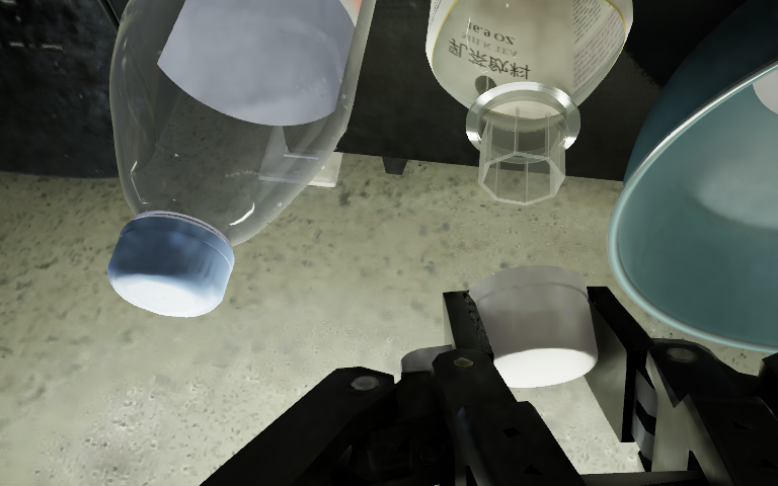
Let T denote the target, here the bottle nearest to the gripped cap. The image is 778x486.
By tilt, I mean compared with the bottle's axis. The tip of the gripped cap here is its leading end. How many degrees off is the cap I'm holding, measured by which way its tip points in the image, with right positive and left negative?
-9°

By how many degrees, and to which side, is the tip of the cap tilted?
9° to the left

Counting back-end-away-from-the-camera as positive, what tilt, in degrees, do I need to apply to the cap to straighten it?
-2 degrees

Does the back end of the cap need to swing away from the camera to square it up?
No

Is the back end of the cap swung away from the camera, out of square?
Yes

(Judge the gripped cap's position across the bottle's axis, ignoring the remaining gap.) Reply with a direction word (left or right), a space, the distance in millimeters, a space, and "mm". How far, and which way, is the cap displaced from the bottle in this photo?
right 2 mm

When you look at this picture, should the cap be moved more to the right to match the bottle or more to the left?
left
